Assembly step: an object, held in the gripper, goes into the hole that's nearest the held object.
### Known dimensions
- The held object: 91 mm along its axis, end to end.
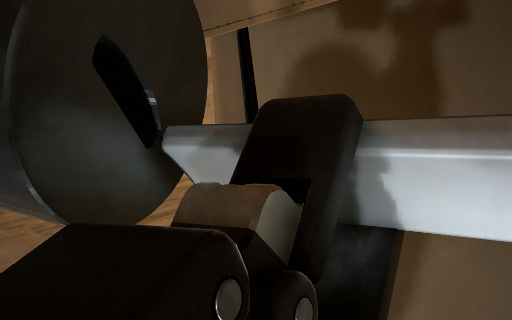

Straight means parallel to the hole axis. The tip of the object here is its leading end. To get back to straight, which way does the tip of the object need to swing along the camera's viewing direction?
Toward the camera

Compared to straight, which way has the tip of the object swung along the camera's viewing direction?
Away from the camera

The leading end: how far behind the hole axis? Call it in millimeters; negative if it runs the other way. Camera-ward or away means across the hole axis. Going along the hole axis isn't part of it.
23.2

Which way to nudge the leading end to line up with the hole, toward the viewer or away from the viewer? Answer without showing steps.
toward

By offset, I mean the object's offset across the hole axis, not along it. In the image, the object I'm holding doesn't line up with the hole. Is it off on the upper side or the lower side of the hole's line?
lower

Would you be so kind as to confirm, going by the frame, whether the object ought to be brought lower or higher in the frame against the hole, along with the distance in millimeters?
Higher, 16.9 mm

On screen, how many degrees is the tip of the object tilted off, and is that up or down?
7°, down

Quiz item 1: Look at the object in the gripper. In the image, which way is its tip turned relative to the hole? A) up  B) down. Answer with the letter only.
B
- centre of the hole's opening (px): [132, 91]
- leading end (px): [192, 167]
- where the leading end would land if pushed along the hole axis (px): [175, 164]
